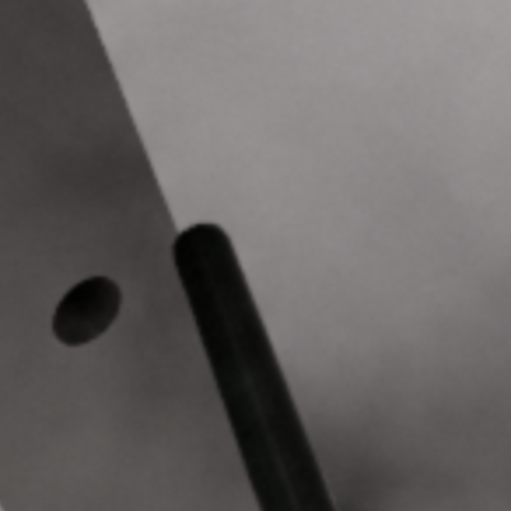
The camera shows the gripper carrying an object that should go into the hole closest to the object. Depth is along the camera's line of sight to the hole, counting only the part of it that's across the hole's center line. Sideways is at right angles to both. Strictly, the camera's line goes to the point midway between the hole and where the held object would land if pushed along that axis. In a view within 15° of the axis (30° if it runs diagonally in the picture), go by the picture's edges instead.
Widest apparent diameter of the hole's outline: 81 px
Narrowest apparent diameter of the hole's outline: 53 px
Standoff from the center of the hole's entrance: 4.1 mm
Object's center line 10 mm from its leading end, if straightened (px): (292, 316)
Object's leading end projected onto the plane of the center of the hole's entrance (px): (161, 206)
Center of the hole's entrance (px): (87, 311)
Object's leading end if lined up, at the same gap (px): (121, 343)
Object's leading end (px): (197, 237)

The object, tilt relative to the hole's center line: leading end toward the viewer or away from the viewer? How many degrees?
7° away

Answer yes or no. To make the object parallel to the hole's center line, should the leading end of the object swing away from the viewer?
No
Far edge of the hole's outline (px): (107, 328)
